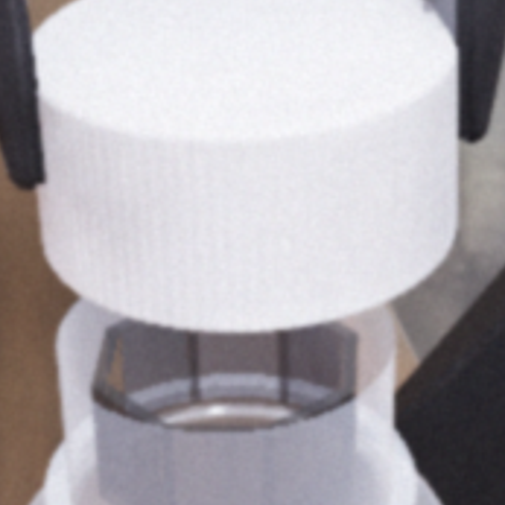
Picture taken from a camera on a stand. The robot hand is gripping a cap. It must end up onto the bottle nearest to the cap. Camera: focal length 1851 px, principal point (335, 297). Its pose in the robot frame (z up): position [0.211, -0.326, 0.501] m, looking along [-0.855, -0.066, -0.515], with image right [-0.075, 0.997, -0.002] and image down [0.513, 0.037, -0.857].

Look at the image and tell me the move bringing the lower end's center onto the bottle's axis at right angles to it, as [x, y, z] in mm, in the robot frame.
[-1.2, -2.8, 0.0]
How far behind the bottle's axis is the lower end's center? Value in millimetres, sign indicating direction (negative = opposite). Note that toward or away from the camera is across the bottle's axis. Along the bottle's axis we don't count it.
-1.6
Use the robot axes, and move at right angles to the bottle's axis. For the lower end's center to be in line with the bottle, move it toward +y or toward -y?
-y
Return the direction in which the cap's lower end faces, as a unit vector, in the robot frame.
[0.00, 0.02, -1.00]
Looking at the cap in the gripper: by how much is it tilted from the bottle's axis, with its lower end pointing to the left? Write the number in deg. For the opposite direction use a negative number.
-1
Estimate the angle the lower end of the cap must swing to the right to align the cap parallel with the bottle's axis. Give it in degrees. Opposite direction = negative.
-1
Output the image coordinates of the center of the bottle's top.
(226, 357)
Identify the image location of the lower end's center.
(250, 223)
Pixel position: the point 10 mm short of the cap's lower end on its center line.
(245, 123)
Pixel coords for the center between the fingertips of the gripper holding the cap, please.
(232, 138)
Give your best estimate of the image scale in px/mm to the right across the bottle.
10.6
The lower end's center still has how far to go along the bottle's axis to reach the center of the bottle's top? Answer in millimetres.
15.2 mm
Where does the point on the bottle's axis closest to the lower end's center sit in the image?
(221, 216)
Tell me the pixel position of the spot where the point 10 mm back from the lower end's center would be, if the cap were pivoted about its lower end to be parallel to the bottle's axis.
(247, 122)
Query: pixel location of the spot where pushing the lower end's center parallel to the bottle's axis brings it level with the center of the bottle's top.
(254, 366)
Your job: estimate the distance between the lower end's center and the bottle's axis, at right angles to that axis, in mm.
3.1
